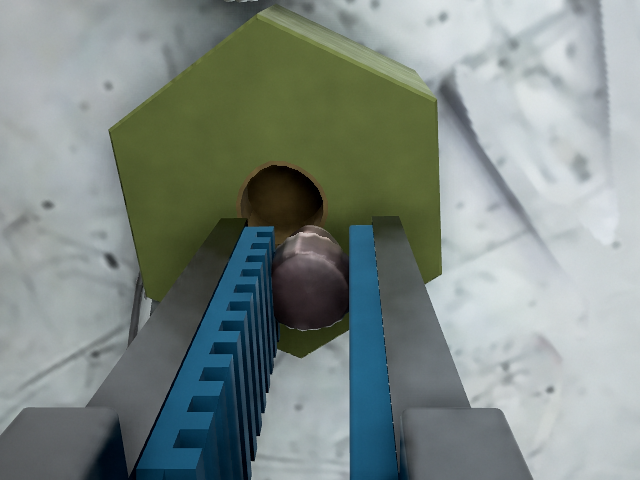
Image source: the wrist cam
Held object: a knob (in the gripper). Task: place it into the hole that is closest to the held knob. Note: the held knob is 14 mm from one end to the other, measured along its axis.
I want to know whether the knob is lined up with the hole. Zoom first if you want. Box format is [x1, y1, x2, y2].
[190, 130, 420, 360]
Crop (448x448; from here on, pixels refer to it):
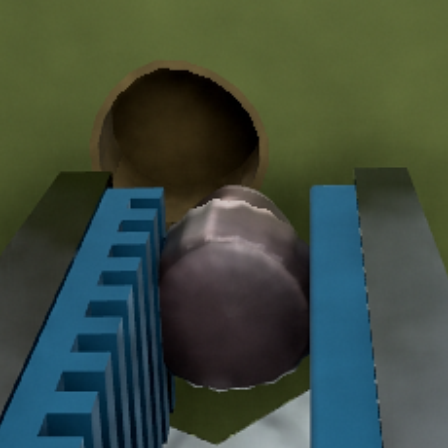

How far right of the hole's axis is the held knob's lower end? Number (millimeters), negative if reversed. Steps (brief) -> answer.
Leading end at (238, 229), hole at (177, 148)
Gap along the axis ≈ 7.2 mm
Pushed straight in, it lands at (241, 194)
Its miss has a component of 70.6 px right
Scale that way ≈ 12.61 px/mm
Offset = 70.6 / 12.61 = 5.6 mm
=> 5.6

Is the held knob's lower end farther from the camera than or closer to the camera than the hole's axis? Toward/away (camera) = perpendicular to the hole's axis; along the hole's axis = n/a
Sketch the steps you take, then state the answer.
Leading end at (238, 229), hole at (177, 148)
Gap along the axis ≈ 7.2 mm
Pushed straight in, it lands at (241, 194)
Its miss has a component of 35.1 px farther from the camera
Scale that way ≈ 11.77 px/mm
Offset = 35.1 / 11.77 = 3.0 mm
=> farther

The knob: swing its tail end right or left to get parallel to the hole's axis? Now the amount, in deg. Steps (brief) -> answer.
Leading end at (238, 229)
10 mm back along its center line: (232, 289)
If it were straight, that would be at (233, 288)
The difference has a component of 1.1 px left
At about 14.86 px/mm, that's 1.1 / 14.86 = 0.1 mm
Its tail end leans asin(0.1 / 10) = 1° that way, so its leading end points right
=> right, 1 degree
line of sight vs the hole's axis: 20 degrees
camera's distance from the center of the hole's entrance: 9.9 cm
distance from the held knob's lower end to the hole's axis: 6.3 mm
